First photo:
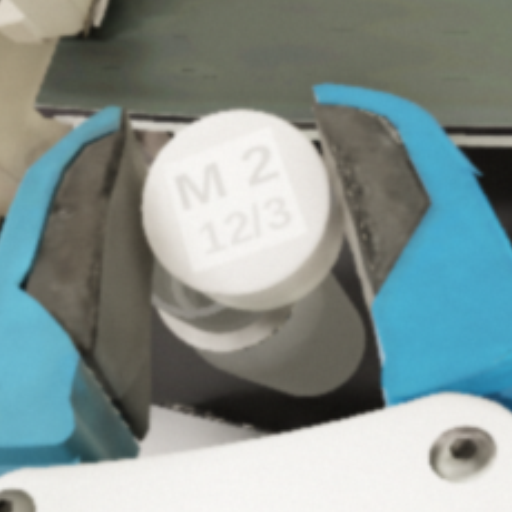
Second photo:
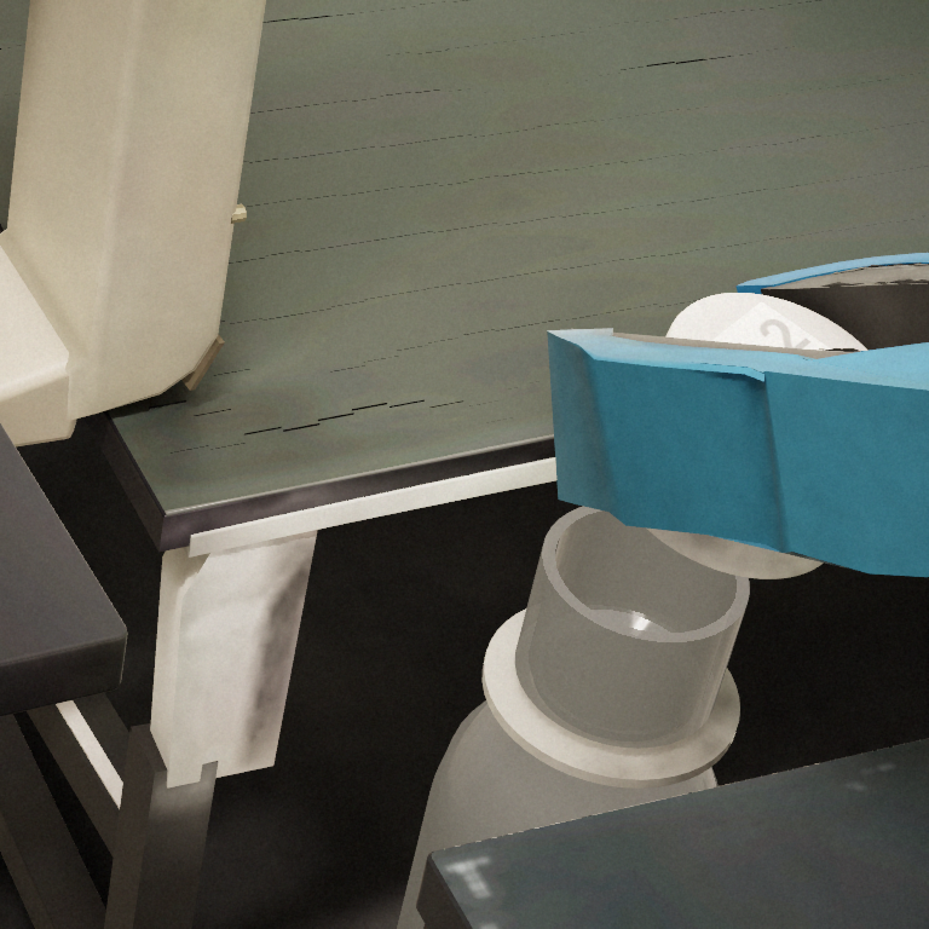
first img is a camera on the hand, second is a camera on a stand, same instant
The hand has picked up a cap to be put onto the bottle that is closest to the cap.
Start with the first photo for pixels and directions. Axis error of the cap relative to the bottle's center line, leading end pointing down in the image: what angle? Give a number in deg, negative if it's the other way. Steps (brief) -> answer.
Leading end at [257, 224]
20 mm back along its center line: [239, 206]
If it were straight, that would be at [233, 196]
The difference has a component of 10.5 px down in the image
At about 4.36 px/mm, that's 10.5 / 4.36 = 2.4 mm
Its tail end leans asin(2.4 / 20) = 7° that way, so its leading end points up in the image
=> -7
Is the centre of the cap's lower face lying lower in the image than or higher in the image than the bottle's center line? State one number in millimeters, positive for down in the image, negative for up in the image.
-2.5
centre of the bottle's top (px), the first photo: [194, 251]
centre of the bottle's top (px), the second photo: [646, 569]
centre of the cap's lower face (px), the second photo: [726, 488]
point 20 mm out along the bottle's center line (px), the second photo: [672, 476]
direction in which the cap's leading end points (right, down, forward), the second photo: [-0.30, 0.71, 0.64]
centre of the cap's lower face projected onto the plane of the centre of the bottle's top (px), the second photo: [714, 525]
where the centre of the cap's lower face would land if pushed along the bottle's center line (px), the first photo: [265, 234]
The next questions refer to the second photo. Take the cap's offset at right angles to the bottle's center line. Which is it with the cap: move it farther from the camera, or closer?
Move it closer to the camera, 16.6 mm.
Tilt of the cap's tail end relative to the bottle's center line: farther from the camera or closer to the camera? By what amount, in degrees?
closer, 1°
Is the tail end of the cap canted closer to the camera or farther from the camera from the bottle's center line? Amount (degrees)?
closer, 1°
